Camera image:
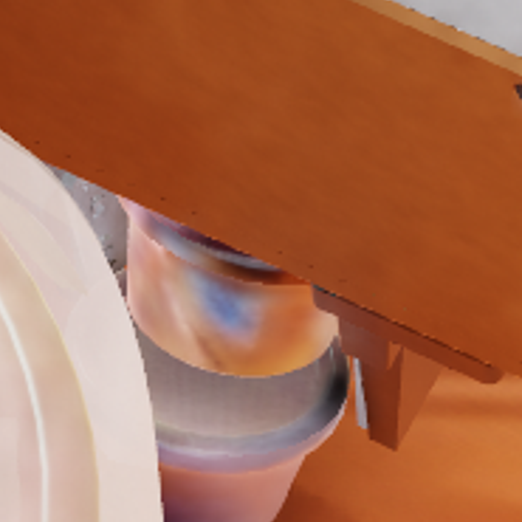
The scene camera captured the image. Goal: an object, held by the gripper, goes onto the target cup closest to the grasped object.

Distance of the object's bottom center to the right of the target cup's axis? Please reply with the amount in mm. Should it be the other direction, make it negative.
2

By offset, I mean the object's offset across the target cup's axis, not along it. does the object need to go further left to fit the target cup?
yes

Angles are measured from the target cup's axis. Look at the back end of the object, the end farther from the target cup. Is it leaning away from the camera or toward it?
Away

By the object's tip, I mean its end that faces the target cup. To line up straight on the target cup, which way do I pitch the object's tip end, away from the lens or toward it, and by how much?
Away from the lens, 4.2°

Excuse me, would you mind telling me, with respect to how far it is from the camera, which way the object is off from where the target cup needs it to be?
Too far from the camera

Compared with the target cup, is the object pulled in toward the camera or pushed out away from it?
Pushed out

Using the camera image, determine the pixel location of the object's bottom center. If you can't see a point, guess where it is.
(229, 314)

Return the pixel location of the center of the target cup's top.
(209, 350)

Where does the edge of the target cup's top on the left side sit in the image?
(66, 319)

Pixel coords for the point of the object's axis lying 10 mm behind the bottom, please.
(243, 258)

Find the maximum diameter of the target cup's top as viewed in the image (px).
289 px

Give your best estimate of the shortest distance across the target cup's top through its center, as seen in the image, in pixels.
189 px

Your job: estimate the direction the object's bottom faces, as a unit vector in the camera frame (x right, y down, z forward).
[-0.23, 0.79, 0.56]

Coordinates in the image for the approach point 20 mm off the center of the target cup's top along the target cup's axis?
(232, 244)

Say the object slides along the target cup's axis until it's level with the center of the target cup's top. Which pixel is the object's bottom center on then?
(225, 334)
